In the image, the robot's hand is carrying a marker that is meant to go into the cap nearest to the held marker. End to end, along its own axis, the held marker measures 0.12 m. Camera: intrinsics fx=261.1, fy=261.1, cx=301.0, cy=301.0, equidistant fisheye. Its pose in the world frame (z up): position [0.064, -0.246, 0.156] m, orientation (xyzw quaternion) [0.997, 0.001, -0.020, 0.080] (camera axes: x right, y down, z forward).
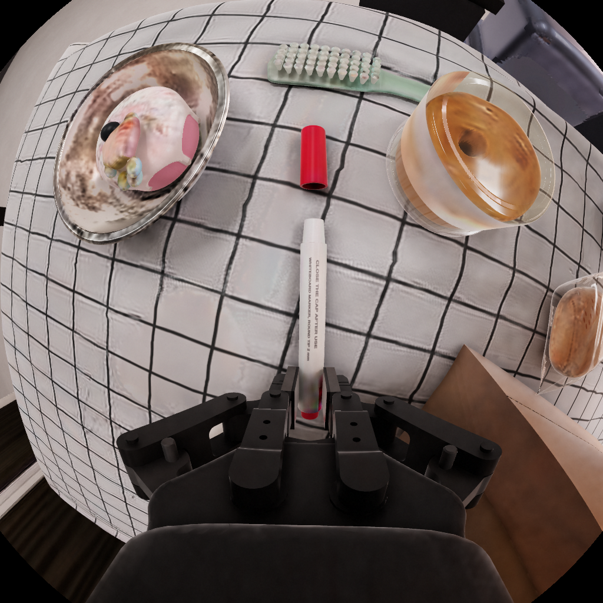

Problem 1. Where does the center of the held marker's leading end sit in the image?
(314, 220)
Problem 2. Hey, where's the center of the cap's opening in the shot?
(313, 186)
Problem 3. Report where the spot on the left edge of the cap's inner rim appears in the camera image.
(302, 186)
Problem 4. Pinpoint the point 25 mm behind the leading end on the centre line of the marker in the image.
(313, 263)
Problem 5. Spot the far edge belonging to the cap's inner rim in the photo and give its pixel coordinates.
(313, 189)
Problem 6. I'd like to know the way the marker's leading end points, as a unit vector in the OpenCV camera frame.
[0.02, -1.00, -0.08]
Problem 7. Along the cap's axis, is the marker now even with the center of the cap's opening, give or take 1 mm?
no
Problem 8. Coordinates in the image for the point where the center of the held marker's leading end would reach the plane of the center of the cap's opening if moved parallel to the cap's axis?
(313, 187)
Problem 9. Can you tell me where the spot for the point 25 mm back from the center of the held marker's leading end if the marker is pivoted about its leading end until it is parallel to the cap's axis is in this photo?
(314, 263)
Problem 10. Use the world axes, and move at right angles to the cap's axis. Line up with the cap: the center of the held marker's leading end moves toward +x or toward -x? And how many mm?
0 mm
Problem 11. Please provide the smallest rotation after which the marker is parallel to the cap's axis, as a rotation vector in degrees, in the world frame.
[5, 0, 1]
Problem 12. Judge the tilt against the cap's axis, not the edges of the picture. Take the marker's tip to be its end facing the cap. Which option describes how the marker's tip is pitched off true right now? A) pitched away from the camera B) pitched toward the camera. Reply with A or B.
A
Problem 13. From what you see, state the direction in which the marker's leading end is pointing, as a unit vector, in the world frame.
[0.01, 1.00, -0.08]
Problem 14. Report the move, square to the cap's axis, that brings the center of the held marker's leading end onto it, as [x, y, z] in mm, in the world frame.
[0.0, 0.0, 2.4]
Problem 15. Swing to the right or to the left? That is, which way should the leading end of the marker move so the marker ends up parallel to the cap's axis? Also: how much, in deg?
0.8° left
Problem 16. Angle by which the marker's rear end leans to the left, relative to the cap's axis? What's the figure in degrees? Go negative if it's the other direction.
0.8
